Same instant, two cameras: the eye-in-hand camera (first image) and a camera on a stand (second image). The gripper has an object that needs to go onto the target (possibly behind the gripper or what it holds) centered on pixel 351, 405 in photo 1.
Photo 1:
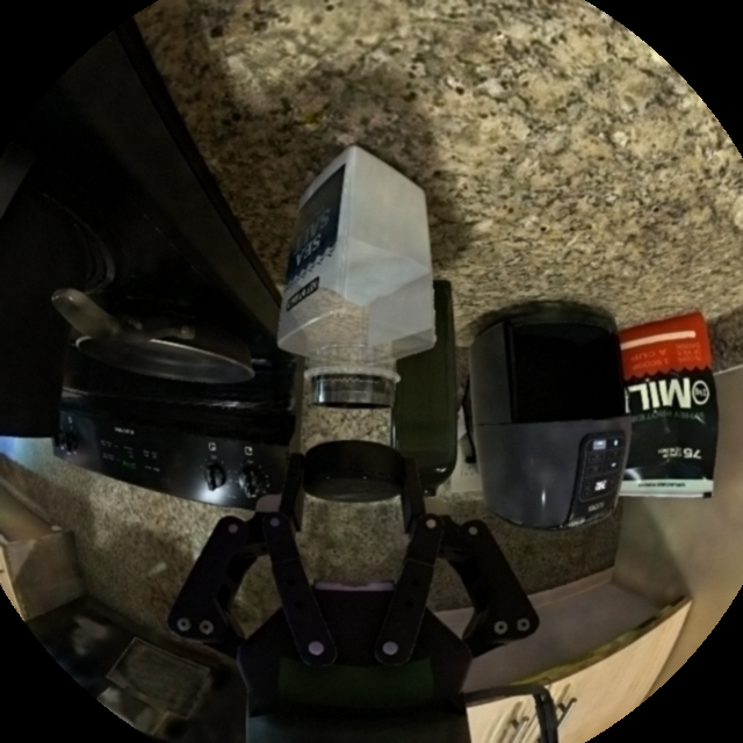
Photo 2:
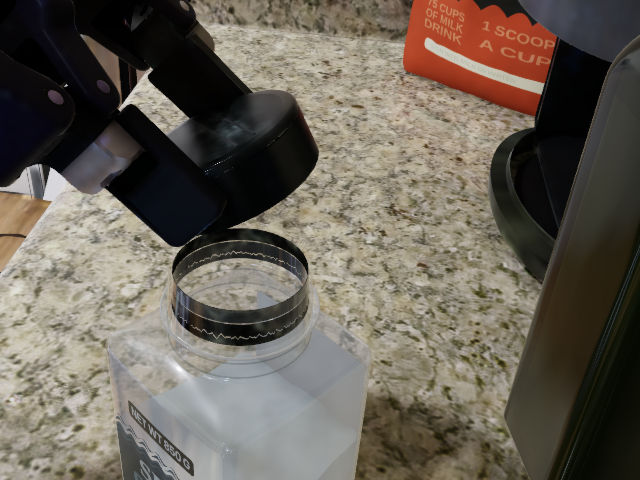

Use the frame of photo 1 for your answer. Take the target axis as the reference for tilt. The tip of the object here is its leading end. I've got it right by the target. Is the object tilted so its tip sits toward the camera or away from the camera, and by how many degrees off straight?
Tip away from the camera, 27°

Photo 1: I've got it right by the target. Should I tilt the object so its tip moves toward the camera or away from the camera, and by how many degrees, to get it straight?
Tip toward the camera, 27°

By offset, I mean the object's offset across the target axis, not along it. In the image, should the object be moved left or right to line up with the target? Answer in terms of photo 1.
Left

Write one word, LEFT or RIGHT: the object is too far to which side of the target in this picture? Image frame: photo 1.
RIGHT

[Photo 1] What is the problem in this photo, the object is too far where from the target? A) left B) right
B

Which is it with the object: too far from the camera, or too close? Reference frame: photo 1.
Too close to the camera, 0.9 mm.

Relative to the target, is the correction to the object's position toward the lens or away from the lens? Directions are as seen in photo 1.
Away from the lens
